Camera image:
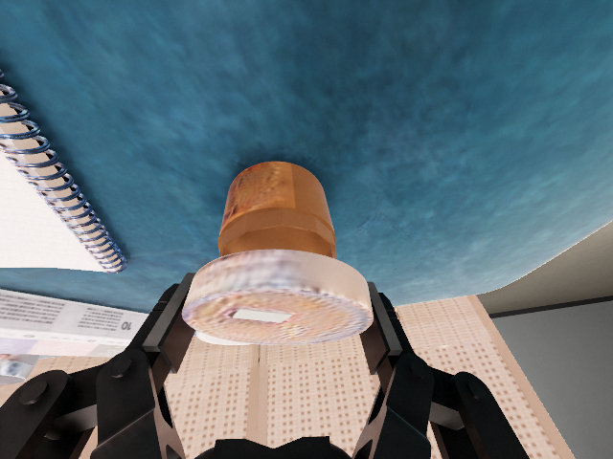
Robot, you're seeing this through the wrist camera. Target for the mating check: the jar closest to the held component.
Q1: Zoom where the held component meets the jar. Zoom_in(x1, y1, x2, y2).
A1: zoom_in(150, 140, 400, 390)
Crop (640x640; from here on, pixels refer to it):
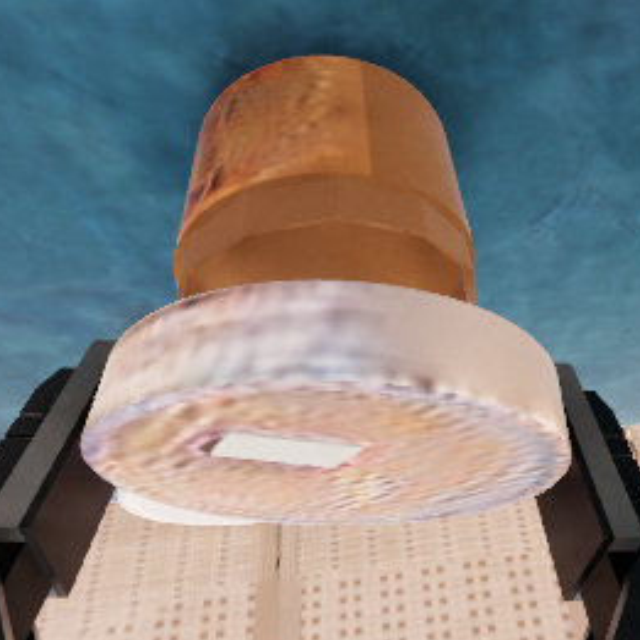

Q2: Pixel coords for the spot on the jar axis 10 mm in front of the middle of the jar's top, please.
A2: [332, 352]

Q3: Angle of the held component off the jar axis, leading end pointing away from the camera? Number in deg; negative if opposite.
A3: -1.0

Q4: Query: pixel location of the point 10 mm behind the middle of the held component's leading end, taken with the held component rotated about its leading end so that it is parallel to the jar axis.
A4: [342, 450]

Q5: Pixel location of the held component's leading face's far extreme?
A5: [341, 462]

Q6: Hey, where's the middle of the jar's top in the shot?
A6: [331, 317]

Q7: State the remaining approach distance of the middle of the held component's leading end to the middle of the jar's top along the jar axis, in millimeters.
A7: 28.8 mm

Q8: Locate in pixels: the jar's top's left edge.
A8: [175, 325]

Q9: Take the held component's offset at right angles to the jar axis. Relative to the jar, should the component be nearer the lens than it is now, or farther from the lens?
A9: Farther

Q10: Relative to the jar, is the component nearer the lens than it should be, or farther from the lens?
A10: Nearer

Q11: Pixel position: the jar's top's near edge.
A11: [327, 216]

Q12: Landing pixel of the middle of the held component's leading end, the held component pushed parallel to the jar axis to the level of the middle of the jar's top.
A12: [335, 280]

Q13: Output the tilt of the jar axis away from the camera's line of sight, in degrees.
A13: 58.3

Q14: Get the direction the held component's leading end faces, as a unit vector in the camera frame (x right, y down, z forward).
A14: [-0.01, -0.76, 0.65]

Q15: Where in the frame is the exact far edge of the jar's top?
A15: [334, 382]

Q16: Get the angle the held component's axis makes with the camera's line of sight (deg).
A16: 67.8

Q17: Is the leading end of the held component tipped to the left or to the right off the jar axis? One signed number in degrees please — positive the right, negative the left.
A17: +5.9

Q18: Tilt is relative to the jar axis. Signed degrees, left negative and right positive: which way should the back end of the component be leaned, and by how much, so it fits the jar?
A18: +5.9°

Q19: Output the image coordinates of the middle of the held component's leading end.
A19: [340, 398]

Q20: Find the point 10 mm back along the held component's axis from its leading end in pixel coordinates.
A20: [336, 450]
